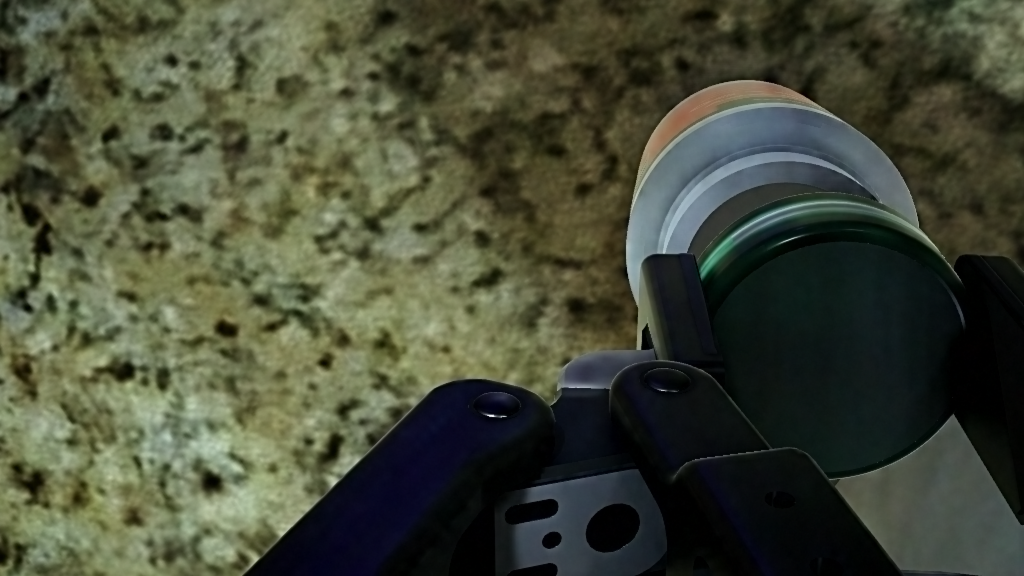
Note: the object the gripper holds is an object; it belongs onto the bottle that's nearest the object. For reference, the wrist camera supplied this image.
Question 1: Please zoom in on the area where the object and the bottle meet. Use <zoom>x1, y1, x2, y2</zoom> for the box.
<zoom>450, 0, 960, 510</zoom>
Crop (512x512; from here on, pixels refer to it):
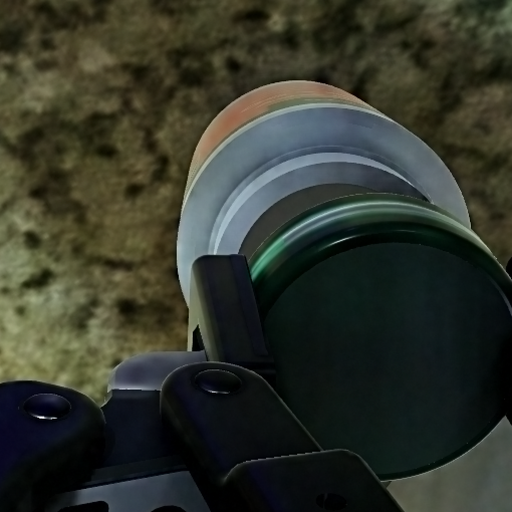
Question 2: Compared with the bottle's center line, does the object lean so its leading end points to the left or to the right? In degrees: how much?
4 degrees left
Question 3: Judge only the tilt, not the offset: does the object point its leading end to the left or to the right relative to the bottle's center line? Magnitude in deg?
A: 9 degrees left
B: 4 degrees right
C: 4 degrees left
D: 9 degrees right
C
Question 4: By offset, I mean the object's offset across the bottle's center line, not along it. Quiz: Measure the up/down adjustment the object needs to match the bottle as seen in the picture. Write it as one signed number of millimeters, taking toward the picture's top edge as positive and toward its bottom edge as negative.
+3.0 mm
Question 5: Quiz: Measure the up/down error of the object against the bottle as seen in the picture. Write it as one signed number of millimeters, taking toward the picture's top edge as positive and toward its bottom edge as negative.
-3.0 mm
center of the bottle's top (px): (333, 281)
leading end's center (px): (364, 320)
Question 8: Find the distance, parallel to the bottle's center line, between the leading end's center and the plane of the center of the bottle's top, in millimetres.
Hard to tell from nearly end-on: roughly 0 to 17 mm. A side view would settle it.
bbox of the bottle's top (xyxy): [212, 162, 459, 396]
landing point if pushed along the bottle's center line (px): (355, 301)
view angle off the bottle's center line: 14 degrees
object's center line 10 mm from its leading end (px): (377, 350)
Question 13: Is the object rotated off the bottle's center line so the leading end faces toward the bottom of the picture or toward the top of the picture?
up
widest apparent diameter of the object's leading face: 277 px
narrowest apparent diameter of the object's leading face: 241 px
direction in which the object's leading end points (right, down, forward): [0.05, -0.40, 0.92]
